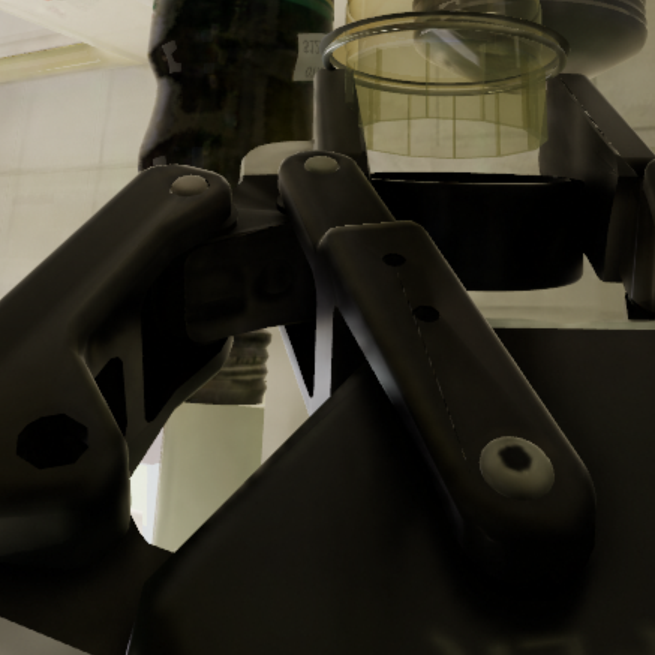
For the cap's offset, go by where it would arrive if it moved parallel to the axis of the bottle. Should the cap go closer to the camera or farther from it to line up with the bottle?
Closer
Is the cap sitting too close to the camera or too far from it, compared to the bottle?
Too far
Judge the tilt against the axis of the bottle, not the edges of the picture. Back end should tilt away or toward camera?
toward
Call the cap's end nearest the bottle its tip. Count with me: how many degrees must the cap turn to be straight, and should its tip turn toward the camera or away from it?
12 degrees, away from the camera.
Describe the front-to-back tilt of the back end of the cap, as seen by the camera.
Leaning away from the camera
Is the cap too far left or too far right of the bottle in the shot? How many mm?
Right, 3.3 mm
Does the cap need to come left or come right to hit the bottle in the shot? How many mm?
Left, 3.3 mm
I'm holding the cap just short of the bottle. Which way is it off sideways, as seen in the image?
Right.
